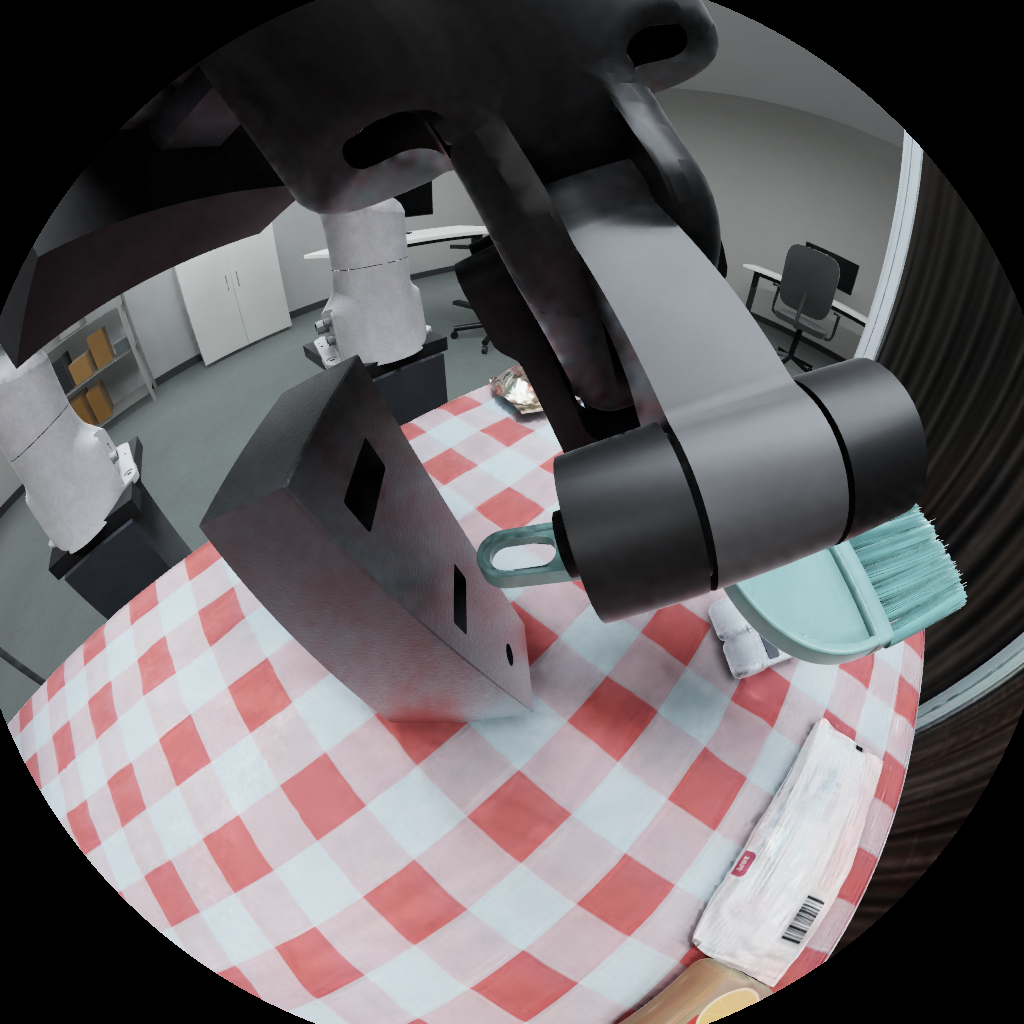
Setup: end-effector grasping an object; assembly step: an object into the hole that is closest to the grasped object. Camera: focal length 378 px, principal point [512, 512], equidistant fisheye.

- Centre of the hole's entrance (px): [460, 598]
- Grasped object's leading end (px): [478, 561]
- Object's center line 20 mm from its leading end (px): [536, 554]
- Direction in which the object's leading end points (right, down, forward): [-0.98, 0.14, 0.12]
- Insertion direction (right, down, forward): [-0.95, 0.25, 0.16]
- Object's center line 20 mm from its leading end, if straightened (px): [535, 548]
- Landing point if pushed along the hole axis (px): [451, 568]
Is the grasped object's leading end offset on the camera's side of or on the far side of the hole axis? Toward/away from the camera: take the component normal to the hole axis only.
Camera's side
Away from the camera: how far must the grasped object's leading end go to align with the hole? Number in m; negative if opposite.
0.0020
